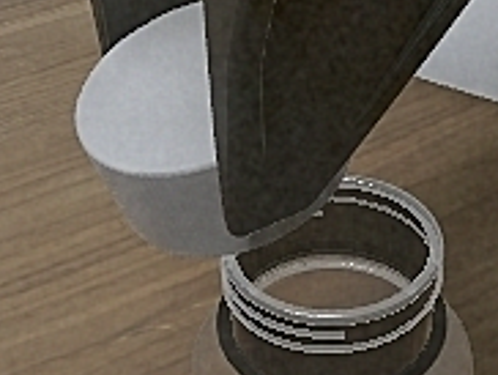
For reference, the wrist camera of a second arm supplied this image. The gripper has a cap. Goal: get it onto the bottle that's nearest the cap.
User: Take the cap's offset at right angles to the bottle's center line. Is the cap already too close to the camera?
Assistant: No
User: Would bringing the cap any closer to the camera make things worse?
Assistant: No
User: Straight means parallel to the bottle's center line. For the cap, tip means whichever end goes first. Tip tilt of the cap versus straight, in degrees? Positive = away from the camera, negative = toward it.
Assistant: +9°
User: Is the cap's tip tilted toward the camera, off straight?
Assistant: No.
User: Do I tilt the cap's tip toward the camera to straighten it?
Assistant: Yes.
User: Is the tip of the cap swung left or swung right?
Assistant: It's swung right.
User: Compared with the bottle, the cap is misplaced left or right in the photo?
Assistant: Left
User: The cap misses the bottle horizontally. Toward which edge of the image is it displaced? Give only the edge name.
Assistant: left
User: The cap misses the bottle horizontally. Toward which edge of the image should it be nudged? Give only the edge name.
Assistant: right
